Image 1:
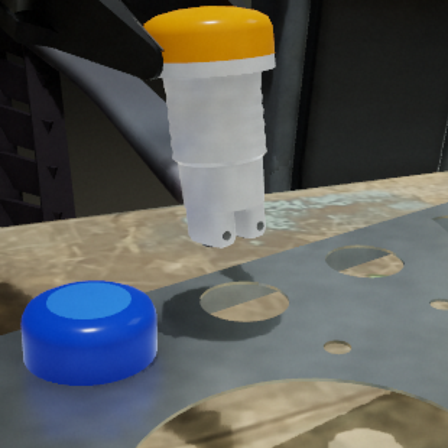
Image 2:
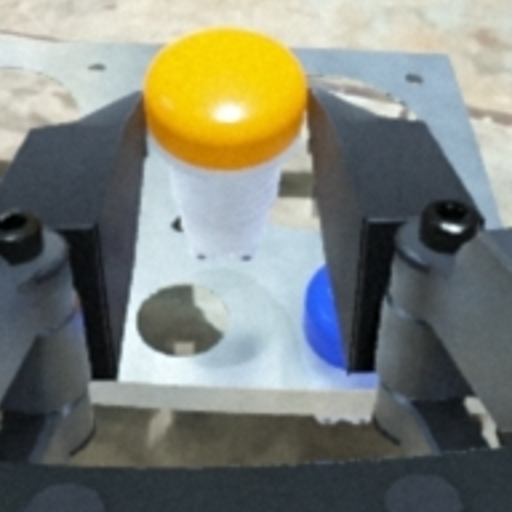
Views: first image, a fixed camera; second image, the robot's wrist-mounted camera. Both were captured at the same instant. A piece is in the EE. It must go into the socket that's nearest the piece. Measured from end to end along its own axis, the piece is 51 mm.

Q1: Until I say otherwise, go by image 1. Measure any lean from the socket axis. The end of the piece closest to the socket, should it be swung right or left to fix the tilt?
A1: It should be swung left.
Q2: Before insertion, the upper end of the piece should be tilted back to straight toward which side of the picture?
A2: Right
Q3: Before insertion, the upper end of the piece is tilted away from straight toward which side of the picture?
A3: Left
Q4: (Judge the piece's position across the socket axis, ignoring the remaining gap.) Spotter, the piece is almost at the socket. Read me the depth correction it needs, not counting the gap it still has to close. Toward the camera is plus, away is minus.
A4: -10.4 mm
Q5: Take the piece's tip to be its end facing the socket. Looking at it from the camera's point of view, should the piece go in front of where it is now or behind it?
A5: behind
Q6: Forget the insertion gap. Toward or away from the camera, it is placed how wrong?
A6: Too much toward the camera
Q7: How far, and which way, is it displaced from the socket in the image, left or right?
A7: 4.1 mm left
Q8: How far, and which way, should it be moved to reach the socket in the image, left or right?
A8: 4.1 mm right
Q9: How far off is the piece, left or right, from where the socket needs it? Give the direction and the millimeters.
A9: 4.1 mm left
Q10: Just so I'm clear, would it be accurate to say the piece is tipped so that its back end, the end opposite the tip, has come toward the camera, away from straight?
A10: No
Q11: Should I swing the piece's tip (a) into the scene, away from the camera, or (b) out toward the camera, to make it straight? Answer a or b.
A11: a
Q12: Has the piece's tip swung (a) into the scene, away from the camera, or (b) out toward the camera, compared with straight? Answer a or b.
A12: b
